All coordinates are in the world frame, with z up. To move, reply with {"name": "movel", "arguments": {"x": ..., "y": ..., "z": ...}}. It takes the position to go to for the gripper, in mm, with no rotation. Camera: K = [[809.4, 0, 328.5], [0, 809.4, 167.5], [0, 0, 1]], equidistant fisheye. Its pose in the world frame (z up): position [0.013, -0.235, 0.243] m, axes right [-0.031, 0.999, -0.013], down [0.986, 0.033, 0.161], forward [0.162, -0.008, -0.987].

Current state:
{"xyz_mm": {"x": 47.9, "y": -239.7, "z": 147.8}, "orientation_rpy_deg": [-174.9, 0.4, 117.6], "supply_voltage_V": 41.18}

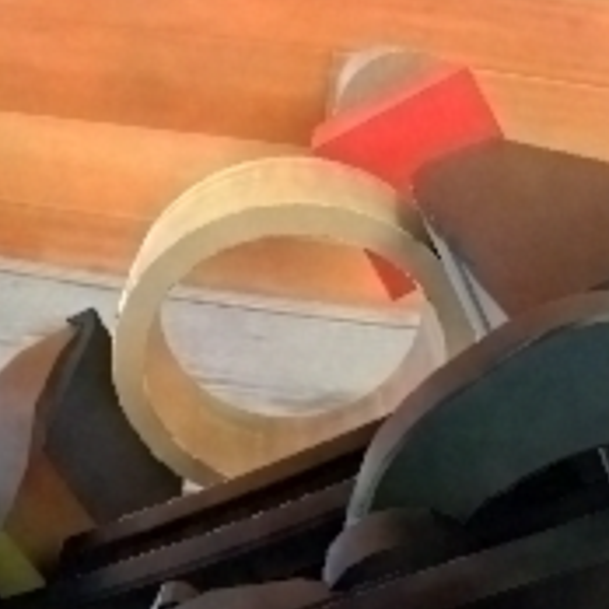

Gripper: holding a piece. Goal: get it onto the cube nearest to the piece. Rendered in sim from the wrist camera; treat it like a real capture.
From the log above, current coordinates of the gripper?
{"x": 47.9, "y": -239.7, "z": 147.8}
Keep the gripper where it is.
{"name": "movel", "arguments": {"x": 47.9, "y": -239.7, "z": 147.8}}
